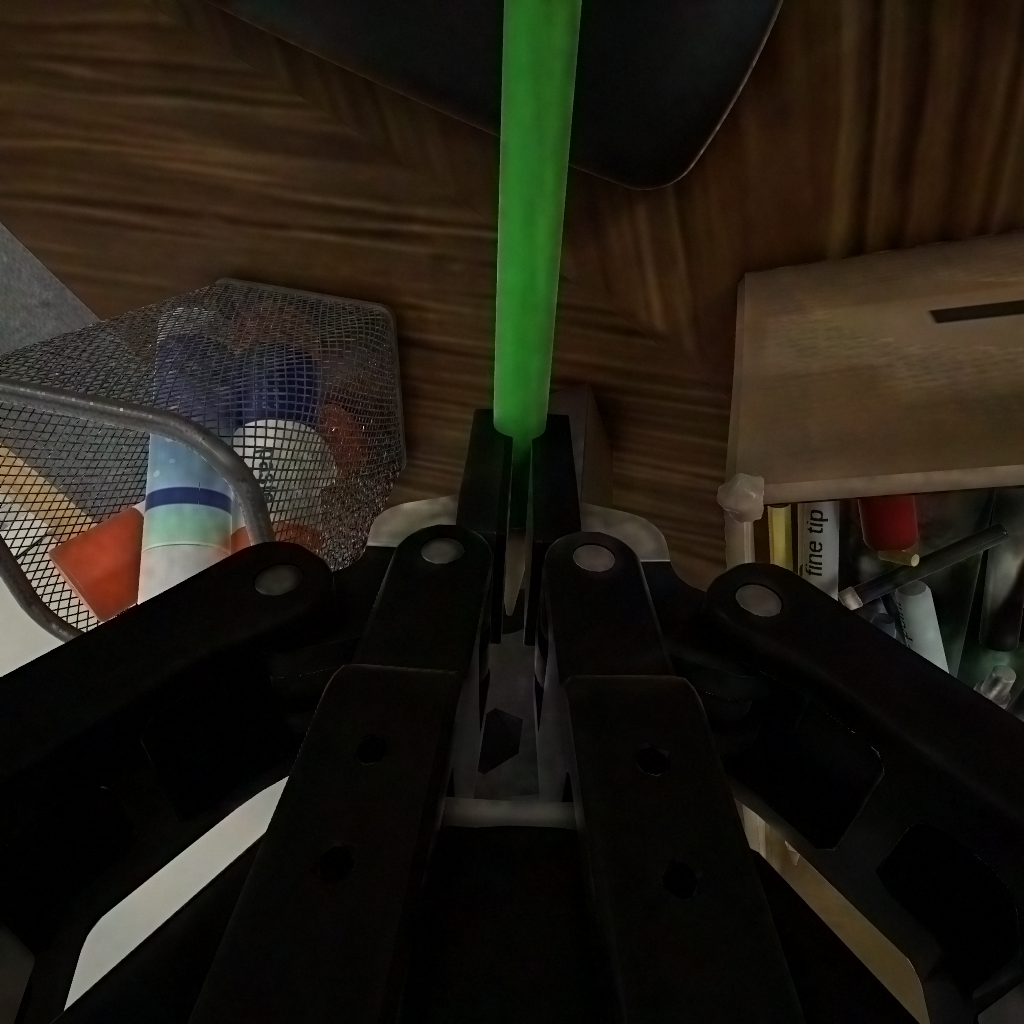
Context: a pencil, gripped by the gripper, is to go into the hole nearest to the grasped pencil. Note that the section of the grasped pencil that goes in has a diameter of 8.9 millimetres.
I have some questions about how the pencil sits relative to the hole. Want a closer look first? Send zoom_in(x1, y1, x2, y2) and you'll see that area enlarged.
zoom_in(340, 480, 590, 730)
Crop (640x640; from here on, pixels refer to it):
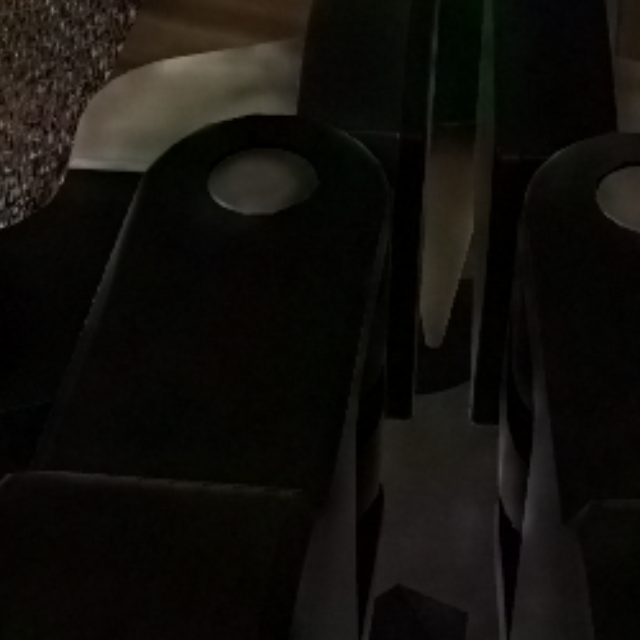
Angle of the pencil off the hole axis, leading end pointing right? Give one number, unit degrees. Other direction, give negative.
-22
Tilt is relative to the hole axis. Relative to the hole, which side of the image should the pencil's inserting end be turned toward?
Right
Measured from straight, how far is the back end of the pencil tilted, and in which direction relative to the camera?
8°, toward the camera
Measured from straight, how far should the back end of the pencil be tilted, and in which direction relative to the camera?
8°, away from the camera
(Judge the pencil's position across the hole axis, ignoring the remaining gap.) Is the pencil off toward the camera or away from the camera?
toward the camera
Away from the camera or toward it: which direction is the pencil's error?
Toward the camera.
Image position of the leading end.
[433, 342]
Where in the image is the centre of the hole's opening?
[442, 334]
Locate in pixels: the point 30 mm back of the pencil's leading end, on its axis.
[450, 33]
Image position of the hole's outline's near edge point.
[466, 381]
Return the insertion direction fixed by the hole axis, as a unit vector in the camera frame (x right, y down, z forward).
[0.36, 0.78, 0.52]
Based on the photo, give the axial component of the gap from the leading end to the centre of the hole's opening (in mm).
2.9 mm
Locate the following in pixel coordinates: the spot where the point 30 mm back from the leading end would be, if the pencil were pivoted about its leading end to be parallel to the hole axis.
[284, 53]
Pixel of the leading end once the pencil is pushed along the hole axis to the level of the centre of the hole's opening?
[446, 366]
